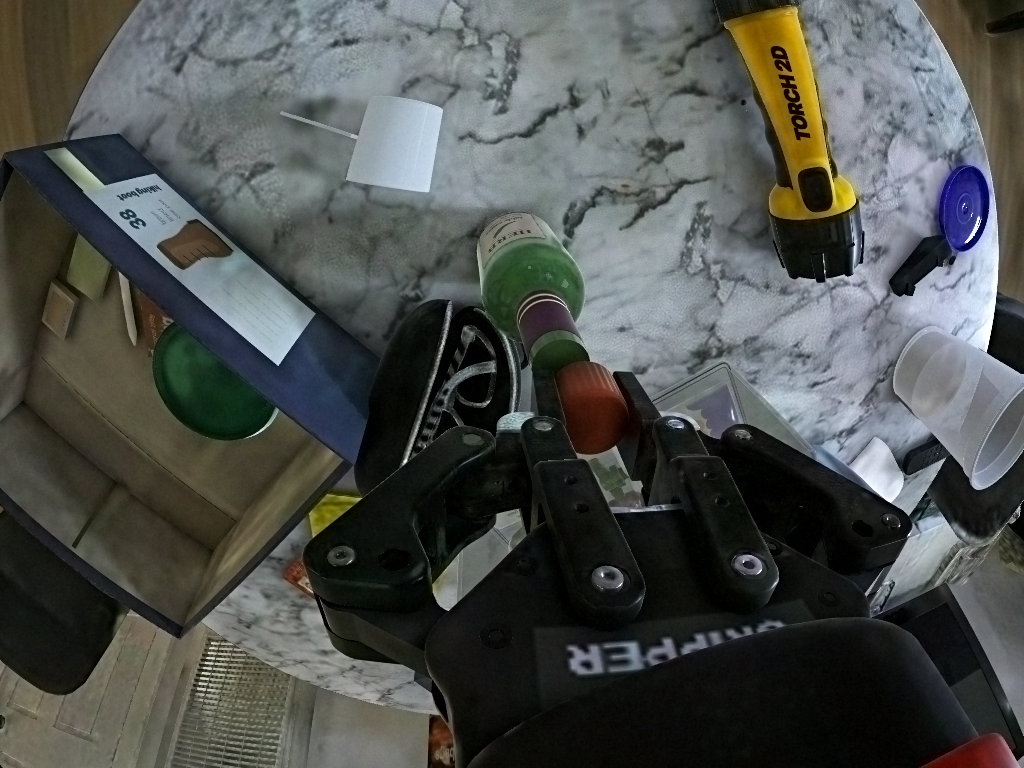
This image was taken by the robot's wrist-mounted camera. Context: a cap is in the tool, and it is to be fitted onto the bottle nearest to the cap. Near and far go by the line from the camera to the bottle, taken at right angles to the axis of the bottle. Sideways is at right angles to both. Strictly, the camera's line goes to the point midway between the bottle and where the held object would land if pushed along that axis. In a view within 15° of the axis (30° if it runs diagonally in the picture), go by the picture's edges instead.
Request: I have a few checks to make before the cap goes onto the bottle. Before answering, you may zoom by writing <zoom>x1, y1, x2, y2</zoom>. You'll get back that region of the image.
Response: <zoom>480, 300, 640, 460</zoom>
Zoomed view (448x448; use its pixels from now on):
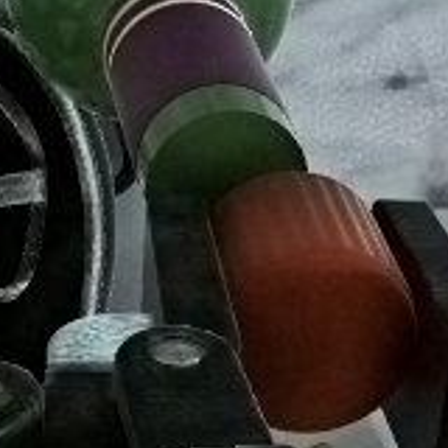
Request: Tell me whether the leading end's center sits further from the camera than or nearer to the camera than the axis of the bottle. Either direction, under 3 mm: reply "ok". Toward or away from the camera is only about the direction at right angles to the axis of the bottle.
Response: Further
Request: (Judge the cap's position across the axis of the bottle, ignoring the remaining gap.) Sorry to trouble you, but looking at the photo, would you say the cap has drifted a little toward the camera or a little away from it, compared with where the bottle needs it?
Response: away
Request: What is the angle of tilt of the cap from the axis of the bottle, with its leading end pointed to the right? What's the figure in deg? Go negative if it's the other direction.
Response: 1
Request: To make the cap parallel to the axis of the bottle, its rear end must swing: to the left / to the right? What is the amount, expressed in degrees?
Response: Right, 1 deg
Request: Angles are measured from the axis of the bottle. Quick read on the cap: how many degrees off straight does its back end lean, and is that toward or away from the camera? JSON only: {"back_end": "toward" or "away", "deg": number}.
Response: {"back_end": "toward", "deg": 5}
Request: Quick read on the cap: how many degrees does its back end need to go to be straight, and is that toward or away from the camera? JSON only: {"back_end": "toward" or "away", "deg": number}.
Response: {"back_end": "away", "deg": 5}
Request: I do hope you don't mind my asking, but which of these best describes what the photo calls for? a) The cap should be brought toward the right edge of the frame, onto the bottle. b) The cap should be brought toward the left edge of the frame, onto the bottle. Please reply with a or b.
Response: b
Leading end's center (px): (286, 259)
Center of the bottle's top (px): (227, 186)
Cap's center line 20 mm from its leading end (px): (315, 340)
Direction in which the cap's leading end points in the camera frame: [-0.03, -0.43, 0.90]
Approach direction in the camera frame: [-0.08, -0.50, 0.86]
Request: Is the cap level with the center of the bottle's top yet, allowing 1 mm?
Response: No
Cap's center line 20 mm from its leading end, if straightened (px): (322, 352)
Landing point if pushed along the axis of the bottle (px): (277, 236)
